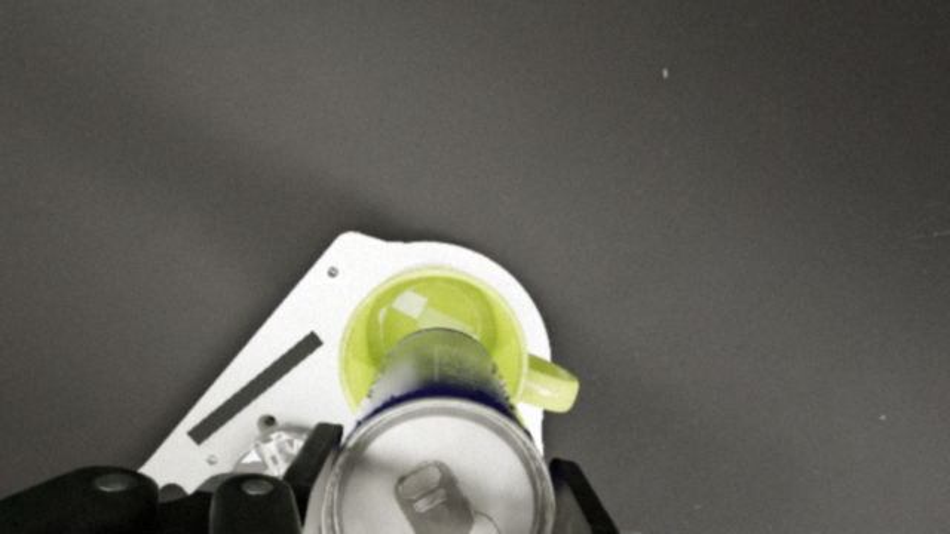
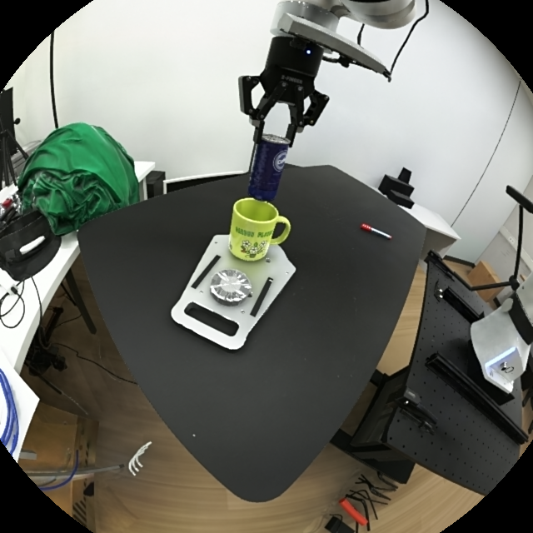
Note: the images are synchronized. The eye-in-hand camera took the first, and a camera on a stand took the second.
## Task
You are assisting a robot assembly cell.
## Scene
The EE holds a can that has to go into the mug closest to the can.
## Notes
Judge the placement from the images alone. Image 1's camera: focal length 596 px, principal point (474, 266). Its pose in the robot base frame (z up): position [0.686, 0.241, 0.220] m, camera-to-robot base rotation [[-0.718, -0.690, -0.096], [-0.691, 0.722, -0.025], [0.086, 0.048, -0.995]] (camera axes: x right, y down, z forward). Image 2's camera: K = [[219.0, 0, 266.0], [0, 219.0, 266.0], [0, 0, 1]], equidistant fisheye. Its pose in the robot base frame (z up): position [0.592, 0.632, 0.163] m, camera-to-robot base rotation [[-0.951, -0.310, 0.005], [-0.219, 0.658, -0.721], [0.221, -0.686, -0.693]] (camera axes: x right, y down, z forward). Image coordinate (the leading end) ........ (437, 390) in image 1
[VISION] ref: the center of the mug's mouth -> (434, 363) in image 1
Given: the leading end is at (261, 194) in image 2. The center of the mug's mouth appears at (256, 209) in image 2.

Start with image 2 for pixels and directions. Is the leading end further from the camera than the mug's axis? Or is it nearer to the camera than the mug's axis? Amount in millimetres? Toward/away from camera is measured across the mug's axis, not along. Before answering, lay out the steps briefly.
Leading end at (261, 194), mug at (256, 209)
Gap along the axis ≈ 33.4 mm
Pushed straight in, it lands at (257, 210)
Its miss has a component of 0.7 px nearer to the camera
Scale that way ≈ 0.27 px/mm
Offset = 0.7 / 0.27 = 2.6 mm
=> 2.6 mm nearer

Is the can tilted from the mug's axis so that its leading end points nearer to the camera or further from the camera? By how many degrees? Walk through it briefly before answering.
If it were straight, the can would be seen about 64° from end-on
It's seen about 63° from end-on
Its tail end leans 64 - 63 = 1° nearer to the camera, so its leading end points further from the camera
=> 1 degree further
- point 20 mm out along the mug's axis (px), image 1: (435, 373)
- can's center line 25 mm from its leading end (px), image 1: (438, 408)
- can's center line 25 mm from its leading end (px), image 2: (264, 182)
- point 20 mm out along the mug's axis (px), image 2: (258, 200)
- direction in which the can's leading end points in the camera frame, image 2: [-0.20, 0.68, 0.70]
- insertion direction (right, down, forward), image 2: [-0.22, 0.69, 0.69]
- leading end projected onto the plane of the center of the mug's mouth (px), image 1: (436, 371)
